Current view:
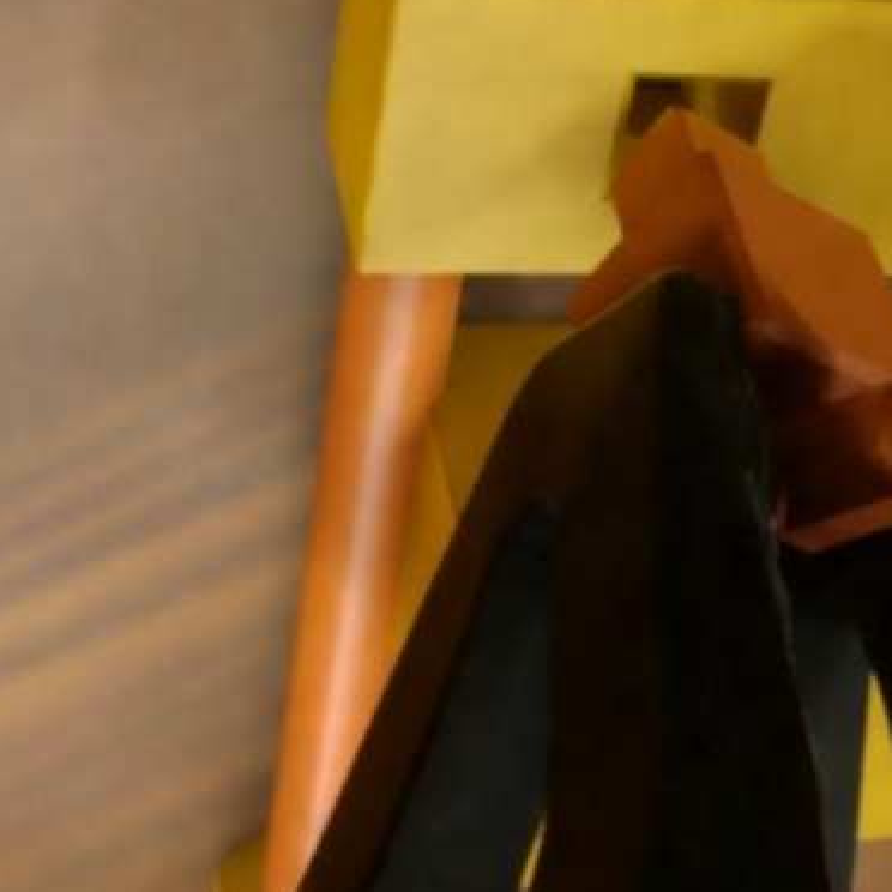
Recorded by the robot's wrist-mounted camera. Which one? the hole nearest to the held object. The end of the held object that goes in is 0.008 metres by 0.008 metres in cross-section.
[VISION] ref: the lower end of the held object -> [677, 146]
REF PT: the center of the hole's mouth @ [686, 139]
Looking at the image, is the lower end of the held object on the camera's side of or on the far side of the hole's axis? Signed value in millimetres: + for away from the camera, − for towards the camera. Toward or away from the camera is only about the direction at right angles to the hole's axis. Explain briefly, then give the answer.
Leading end at [677, 146], hole at [686, 139]
Gap along the axis ≈ 2.4 mm
Pushed straight in, it lands at [669, 128]
Its miss has a component of 17.9 px towards the camera
Scale that way ≈ 11.4 px/mm
Offset = 17.9 / 11.4 = 1.6 mm
So: -1.6
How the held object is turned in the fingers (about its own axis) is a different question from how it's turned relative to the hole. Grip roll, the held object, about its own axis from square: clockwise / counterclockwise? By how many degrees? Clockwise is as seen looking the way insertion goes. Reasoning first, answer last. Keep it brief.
Across its leading end, its midline runs from [648, 179] to [708, 112]
Square in the fingers, that would run from [652, 181] to [704, 110]
So it's rolled about 6° clockwise
So: clockwise, 6°
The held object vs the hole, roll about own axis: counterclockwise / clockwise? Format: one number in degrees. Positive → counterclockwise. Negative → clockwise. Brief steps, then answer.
Across its leading end, its midline runs from [648, 179] to [708, 112]
Matched to the hole, that would run from [667, 184] to [688, 107]
So it's rolled about 26° clockwise
So: -26
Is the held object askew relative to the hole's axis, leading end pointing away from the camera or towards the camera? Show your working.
If it were straight, the held object would be seen about 36° from end-on
It's seen about 39° from end-on
Its back end leans 39 - 36 = 3° away from the camera, so its leading end points towards the camera
So: towards
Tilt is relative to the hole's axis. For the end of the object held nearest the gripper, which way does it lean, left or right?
left
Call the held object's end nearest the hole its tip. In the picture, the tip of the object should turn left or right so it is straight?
left
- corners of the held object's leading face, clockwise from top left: [670, 92], [744, 132], [685, 197], [610, 160]
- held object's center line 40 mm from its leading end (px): [821, 581]
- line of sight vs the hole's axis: 36°
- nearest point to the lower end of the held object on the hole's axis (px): [695, 157]
